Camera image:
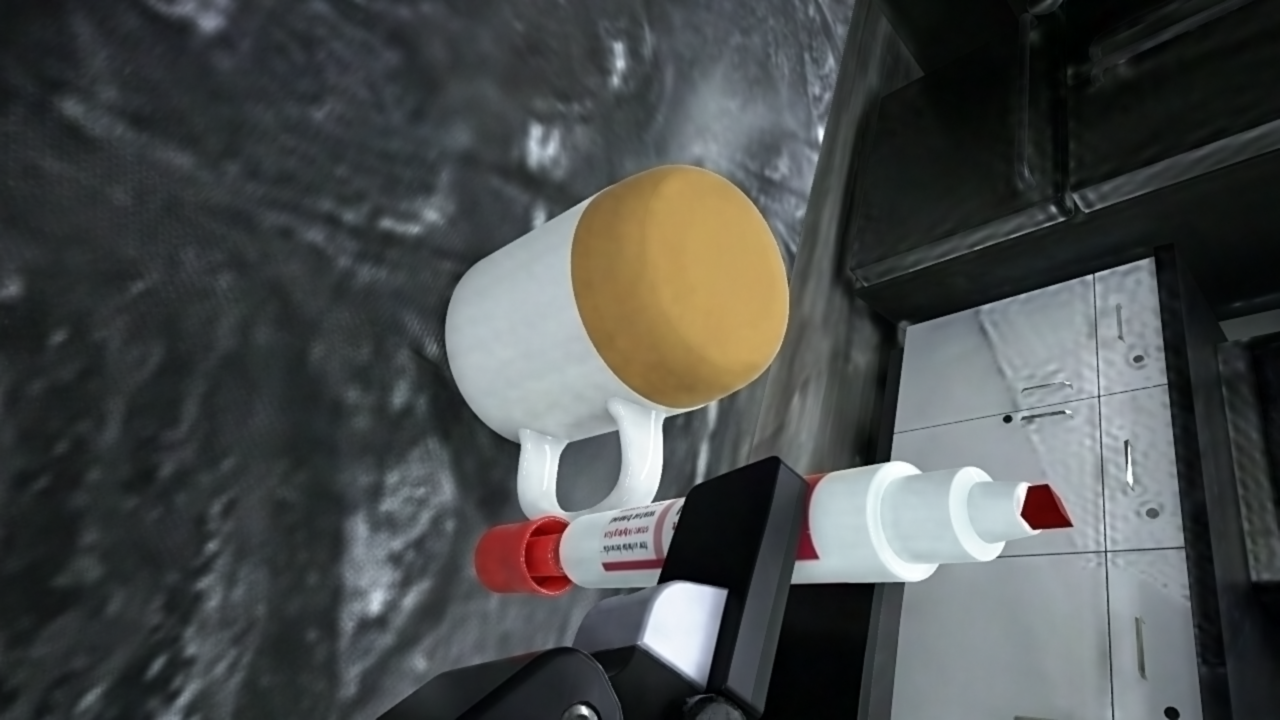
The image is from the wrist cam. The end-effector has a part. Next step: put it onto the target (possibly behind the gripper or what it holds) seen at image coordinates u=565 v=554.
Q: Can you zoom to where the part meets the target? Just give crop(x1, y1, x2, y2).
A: crop(520, 460, 720, 660)
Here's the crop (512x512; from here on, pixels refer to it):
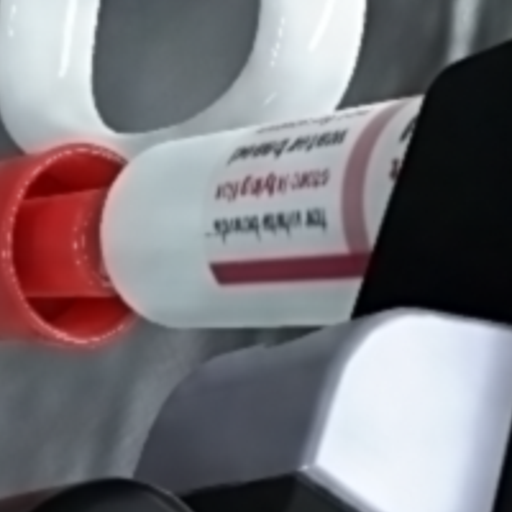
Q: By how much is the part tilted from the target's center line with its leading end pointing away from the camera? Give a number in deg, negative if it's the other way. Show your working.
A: If it were straight, the part would be seen about 39° from end-on
It's seen about 29° from end-on
Its rear end leans 39 - 29 = 10° nearer to the camera, so its leading end points further from the camera
Answer: 10
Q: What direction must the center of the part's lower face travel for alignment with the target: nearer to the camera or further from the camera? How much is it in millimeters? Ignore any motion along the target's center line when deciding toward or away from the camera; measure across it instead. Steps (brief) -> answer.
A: Leading end at [178, 233], target at [116, 241]
Gap along the axis ≈ 2.0 mm
Pushed straight on, it lands at [165, 234]
Its miss has a component of 49.2 px further from the camera
Scale that way ≈ 8.52 px/mm
Offset = 49.2 / 8.52 = 5.8 mm
Answer: 5.8 mm nearer
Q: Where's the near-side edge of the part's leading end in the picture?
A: [97, 240]
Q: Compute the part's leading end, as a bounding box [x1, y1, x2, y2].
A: [97, 141, 255, 328]
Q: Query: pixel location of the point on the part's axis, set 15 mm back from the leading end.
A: [262, 225]
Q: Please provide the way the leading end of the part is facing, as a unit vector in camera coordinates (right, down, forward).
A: [-0.54, 0.25, 0.80]
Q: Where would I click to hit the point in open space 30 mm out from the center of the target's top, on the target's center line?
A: [339, 223]
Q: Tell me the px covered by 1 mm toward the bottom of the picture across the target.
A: 11.2
